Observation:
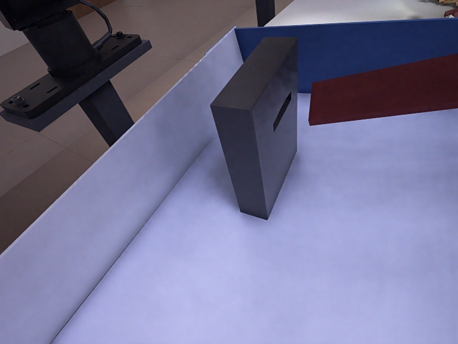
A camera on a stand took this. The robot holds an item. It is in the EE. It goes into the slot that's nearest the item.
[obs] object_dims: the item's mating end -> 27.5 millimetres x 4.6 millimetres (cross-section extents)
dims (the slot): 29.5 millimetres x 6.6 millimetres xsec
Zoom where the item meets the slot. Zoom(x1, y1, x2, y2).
zoom(198, 0, 458, 260)
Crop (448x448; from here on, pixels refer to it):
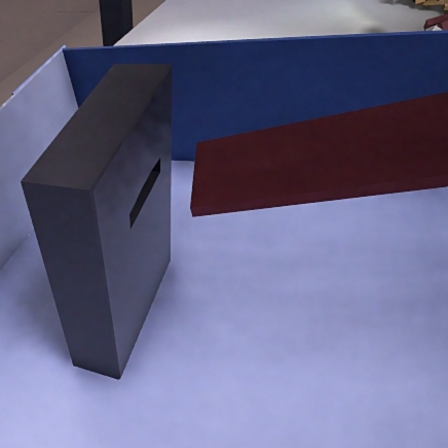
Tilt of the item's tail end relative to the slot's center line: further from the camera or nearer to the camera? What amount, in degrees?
0 degrees
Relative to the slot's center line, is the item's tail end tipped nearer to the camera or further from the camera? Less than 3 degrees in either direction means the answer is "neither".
neither
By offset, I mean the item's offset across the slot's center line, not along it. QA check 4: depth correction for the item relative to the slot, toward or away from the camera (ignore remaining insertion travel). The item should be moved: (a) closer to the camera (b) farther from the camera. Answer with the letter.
a
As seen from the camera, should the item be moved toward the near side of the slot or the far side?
near
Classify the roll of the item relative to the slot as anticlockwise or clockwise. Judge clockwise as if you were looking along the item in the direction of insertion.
anticlockwise
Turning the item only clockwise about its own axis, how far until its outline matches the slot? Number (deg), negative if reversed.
10
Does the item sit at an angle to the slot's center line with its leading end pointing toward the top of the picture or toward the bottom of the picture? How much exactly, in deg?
down, 15 degrees
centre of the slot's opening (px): x=146, y=190
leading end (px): x=194, y=178
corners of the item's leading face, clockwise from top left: x=196, y=142, x=198, y=152, x=192, y=217, x=189, y=207
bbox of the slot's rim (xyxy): [129, 156, 160, 229]
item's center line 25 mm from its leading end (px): x=288, y=162
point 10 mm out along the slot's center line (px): x=178, y=194
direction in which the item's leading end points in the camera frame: [-0.88, 0.04, 0.48]
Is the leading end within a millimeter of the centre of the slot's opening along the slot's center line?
no
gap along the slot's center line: 0.0128 m
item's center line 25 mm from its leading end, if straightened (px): x=285, y=187
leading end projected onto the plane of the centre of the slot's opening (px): x=153, y=173
